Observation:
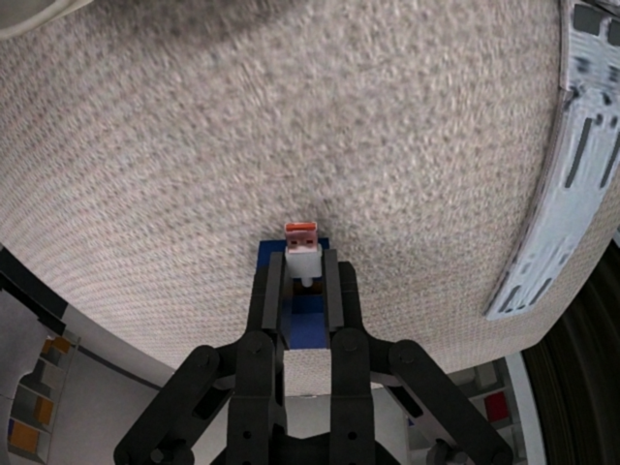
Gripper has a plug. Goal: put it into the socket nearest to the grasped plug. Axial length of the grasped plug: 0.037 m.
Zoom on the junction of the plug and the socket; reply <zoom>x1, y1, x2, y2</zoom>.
<zoom>260, 220, 370, 330</zoom>
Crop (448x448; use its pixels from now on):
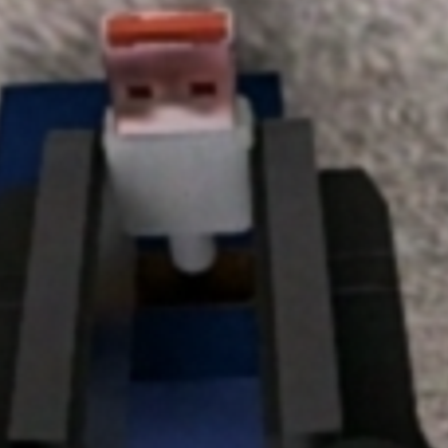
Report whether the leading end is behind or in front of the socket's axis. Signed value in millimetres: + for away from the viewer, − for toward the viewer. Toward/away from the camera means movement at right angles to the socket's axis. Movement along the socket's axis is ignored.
-1
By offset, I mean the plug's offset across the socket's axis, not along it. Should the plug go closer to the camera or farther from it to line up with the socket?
Farther
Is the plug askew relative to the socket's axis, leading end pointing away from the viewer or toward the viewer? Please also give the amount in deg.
0°
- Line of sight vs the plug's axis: 35°
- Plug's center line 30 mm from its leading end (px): x=172, y=79
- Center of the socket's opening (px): x=192, y=278
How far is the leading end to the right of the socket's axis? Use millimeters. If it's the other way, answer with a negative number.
0
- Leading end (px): x=193, y=255
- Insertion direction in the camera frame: [0.05, 0.70, 0.71]
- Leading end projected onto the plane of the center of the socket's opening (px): x=196, y=286
